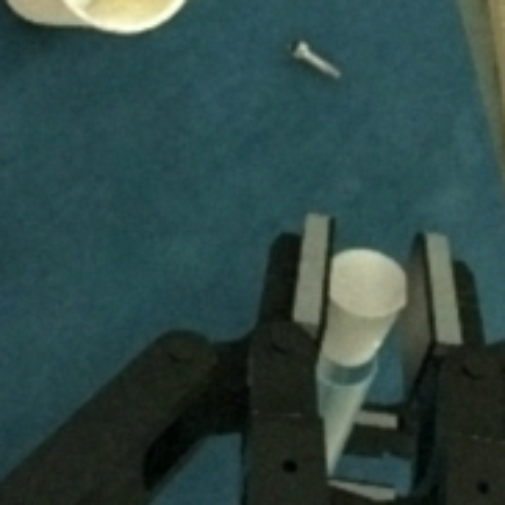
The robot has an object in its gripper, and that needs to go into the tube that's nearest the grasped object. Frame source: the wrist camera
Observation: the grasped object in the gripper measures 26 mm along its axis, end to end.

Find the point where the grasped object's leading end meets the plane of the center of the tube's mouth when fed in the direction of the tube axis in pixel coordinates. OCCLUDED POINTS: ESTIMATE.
(335,374)
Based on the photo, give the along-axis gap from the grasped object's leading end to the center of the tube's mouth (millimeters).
15 mm
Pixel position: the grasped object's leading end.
(346,343)
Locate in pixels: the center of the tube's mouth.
(342,356)
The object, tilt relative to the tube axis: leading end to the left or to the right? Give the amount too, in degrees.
right, 1 degree
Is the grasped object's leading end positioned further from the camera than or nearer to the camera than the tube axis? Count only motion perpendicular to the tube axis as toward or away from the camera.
nearer
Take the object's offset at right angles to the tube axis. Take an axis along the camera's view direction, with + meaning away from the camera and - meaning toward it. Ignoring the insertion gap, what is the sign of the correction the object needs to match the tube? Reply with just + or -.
+
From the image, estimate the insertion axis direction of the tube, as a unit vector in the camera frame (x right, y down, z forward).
[-0.21, 0.66, 0.72]
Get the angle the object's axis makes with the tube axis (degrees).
2 degrees
